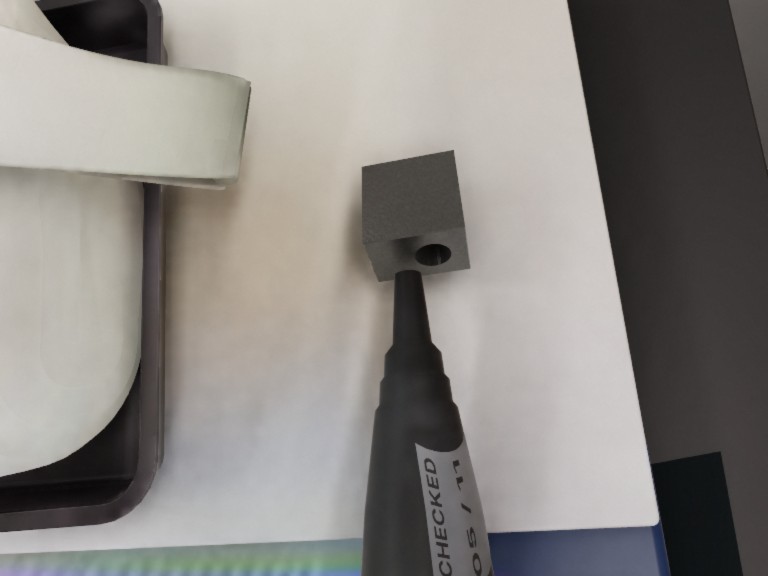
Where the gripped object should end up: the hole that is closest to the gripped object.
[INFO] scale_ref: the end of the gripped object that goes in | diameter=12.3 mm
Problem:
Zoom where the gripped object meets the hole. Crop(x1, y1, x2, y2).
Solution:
crop(330, 240, 500, 410)
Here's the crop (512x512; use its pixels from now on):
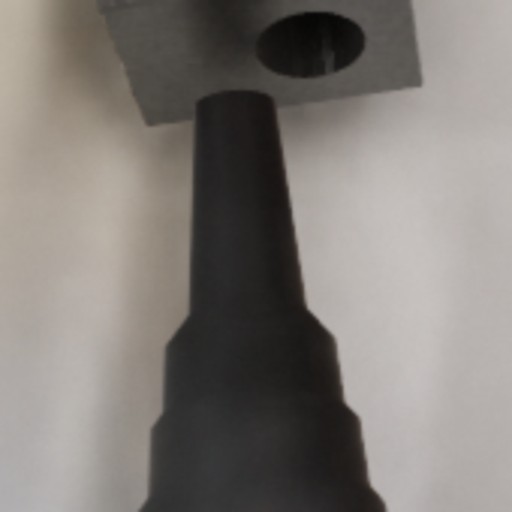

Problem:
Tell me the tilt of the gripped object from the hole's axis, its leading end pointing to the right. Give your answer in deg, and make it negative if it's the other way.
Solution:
1

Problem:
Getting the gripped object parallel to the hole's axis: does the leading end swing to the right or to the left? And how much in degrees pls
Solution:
1° left

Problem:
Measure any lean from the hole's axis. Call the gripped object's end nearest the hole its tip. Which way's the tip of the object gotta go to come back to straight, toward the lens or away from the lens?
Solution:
Away

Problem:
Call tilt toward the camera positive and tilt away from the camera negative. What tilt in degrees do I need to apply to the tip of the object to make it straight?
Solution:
-14°

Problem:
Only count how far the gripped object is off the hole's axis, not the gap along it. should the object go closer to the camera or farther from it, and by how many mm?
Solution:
closer to the camera, 2.8 mm
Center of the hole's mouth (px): (310, 45)
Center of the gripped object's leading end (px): (234, 104)
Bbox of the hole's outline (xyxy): [255, 11, 365, 77]
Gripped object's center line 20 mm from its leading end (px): (244, 262)
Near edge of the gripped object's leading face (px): (232, 89)
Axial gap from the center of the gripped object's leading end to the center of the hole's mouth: 5.9 mm
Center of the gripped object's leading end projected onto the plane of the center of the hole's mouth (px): (232, 65)
